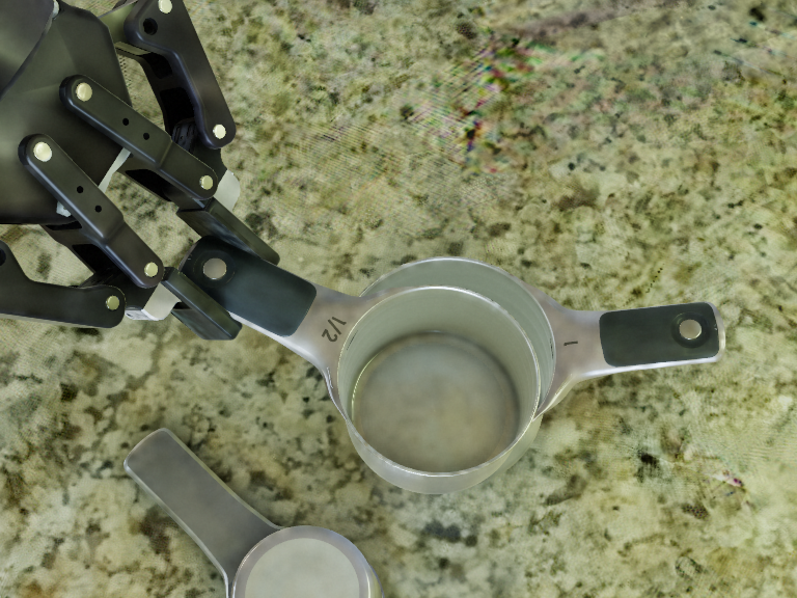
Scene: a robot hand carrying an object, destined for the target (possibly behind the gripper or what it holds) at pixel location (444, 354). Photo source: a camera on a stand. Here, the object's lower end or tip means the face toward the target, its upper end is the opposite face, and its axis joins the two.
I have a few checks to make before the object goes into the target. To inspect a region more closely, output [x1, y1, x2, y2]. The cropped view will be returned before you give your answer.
[140, 118, 620, 598]
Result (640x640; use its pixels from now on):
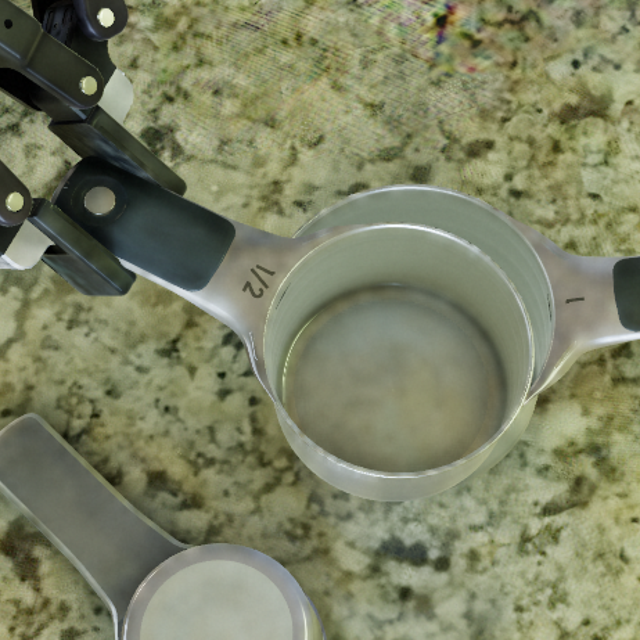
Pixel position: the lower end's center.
[391, 390]
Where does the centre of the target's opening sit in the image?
[406, 315]
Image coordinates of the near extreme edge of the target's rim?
[423, 451]
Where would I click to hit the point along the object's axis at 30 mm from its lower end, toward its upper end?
[397, 352]
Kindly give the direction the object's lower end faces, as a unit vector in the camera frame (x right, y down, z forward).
[-0.03, 0.41, 0.91]
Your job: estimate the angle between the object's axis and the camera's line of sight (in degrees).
20°
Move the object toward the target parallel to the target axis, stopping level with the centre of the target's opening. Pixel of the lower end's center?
[392, 399]
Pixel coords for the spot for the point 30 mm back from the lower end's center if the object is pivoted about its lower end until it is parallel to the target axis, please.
[385, 347]
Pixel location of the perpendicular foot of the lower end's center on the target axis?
[405, 306]
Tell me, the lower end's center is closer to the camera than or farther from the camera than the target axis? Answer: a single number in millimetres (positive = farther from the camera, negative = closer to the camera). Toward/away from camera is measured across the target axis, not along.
-25.4
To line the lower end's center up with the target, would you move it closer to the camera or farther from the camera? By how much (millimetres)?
farther, 25.4 mm
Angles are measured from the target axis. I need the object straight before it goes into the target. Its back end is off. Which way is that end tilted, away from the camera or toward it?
Toward the camera.
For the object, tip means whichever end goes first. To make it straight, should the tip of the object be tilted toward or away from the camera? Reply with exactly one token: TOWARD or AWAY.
TOWARD
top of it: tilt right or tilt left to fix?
left
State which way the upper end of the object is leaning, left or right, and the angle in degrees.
Right, 6 degrees
